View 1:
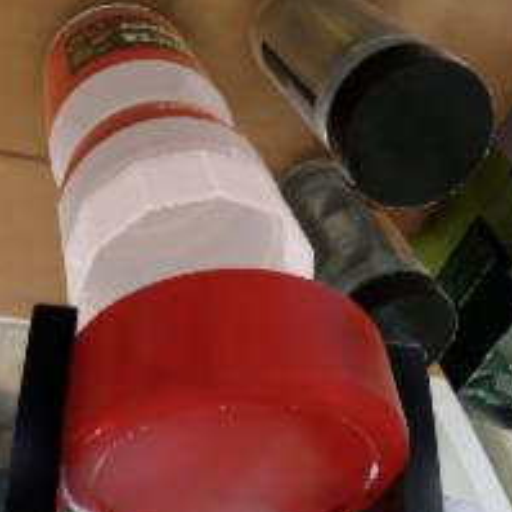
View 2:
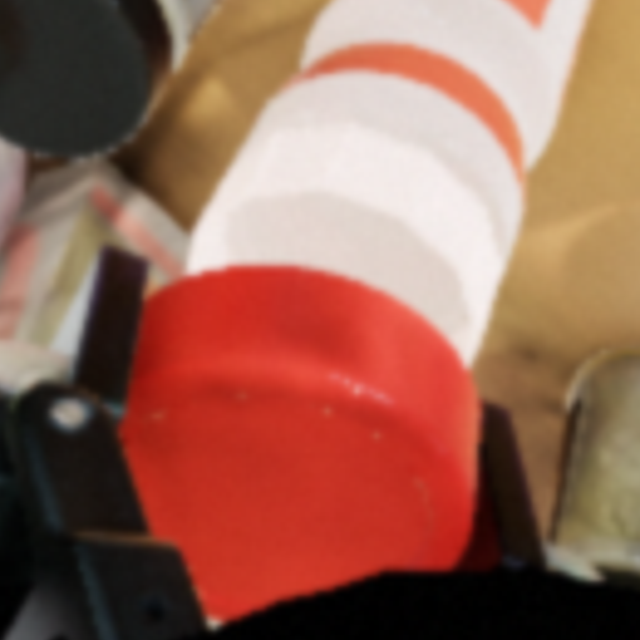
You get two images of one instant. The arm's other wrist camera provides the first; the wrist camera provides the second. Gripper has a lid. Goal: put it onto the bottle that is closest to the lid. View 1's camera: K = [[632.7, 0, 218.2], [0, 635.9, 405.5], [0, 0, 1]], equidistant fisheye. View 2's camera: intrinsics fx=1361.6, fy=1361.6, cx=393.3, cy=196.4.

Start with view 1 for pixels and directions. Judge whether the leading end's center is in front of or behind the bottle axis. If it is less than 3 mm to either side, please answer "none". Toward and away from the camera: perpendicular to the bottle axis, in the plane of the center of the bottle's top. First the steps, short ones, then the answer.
View 1: leading end at (224, 386), bottle at (196, 299)
View 2: leading end at (288, 408), bottle at (330, 307)
Let g be the gap along the axis, d the offset away from view 1's camera, and s the offset to the right in view 1
s ≈ 0.0 mm
In view 1 it looks 15.3 mm out along the axis: 0.68 g + 0.74 d = 15.3
In view 2 it looks 15.6 mm out along the axis: 0.71 g - 0.69 d + 0.15 s = 15.6
Solving: g = 22.2 mm, d = 0.3 mm
Answer: none
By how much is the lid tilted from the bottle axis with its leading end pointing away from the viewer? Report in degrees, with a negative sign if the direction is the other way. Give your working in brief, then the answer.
If it were straight, the lid would be seen about 51° from end-on
It's seen about 53° from end-on
Its back end leans 53 - 51 = 2° away from the viewer, so its leading end points toward the viewer
Answer: -2
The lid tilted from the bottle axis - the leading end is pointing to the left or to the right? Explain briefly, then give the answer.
Leading end at (224, 386)
10 mm back along its center line: (229, 437)
If it were straight, that would be at (239, 433)
The difference has a component of 10.1 px to the left
At about 6.29 px/mm, that's 10.1 / 6.29 = 1.6 mm
Its back end leans asin(1.6 / 10) = 9° that way, so its leading end points to the right
Answer: right
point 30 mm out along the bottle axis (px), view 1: (235, 421)
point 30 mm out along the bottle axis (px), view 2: (271, 449)
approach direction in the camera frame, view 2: [0.24, -0.59, 0.77]
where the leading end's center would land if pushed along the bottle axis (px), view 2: (330, 306)
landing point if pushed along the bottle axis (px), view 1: (196, 300)
